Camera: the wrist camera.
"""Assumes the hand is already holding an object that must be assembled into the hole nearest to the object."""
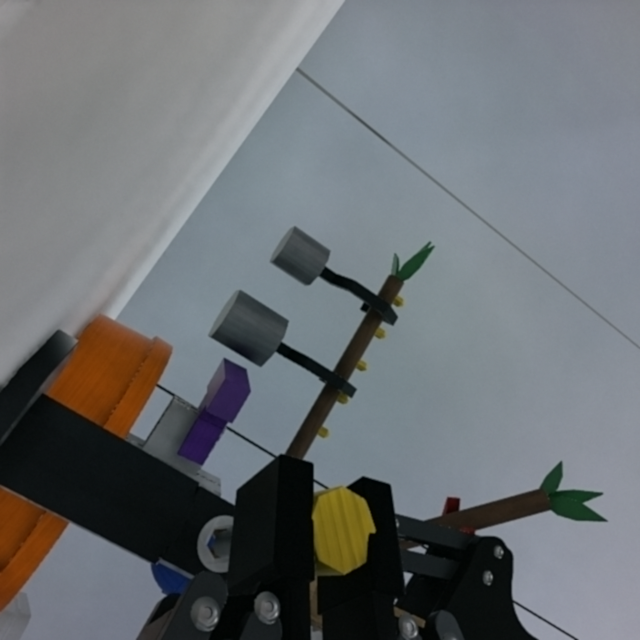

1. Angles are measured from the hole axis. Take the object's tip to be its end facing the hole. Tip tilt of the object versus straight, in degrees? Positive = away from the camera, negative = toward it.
-3°
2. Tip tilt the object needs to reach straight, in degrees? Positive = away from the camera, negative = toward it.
+3°
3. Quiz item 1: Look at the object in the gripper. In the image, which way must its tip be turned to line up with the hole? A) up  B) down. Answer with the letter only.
A
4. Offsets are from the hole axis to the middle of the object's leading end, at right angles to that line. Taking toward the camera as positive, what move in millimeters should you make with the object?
-3 mm
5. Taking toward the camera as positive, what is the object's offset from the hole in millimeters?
3 mm
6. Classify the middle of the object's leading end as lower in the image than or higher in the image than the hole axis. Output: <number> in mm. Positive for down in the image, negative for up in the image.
1
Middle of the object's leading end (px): x=217, y=545
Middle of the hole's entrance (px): x=223, y=543
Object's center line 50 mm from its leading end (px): x=325, y=531
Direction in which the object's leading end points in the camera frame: [-0.54, 0.36, 0.76]
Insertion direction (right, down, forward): [-0.49, 0.29, 0.82]
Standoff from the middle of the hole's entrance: 5 mm
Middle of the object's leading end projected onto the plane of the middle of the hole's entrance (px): x=211, y=544
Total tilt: 6°
